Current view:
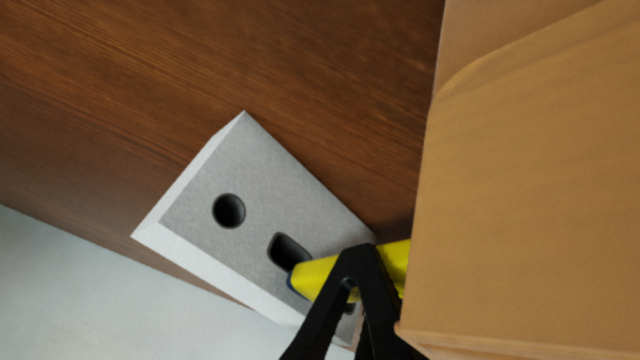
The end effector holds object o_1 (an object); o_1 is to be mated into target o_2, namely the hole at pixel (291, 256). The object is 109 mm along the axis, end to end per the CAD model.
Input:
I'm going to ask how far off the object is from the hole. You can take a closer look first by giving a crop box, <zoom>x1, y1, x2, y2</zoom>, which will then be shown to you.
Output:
<zoom>200, 120, 440, 360</zoom>
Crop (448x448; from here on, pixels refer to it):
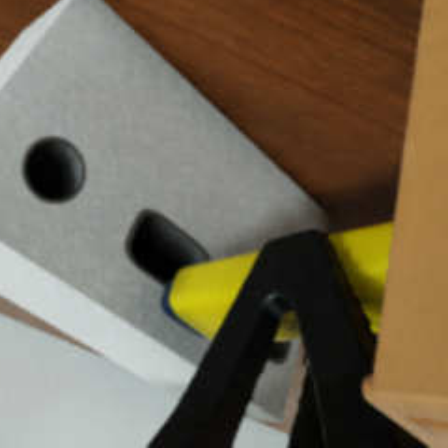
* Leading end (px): [184, 309]
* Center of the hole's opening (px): [170, 255]
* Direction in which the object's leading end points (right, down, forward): [-0.74, 0.32, 0.59]
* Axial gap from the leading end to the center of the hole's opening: 5 mm
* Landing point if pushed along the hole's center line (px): [173, 310]
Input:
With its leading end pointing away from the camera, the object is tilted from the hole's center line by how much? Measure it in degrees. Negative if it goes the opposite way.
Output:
-5.5
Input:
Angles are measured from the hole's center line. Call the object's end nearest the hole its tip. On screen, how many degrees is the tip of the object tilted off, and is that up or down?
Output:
4.2°, down
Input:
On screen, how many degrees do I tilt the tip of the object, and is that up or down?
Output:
4.2°, up
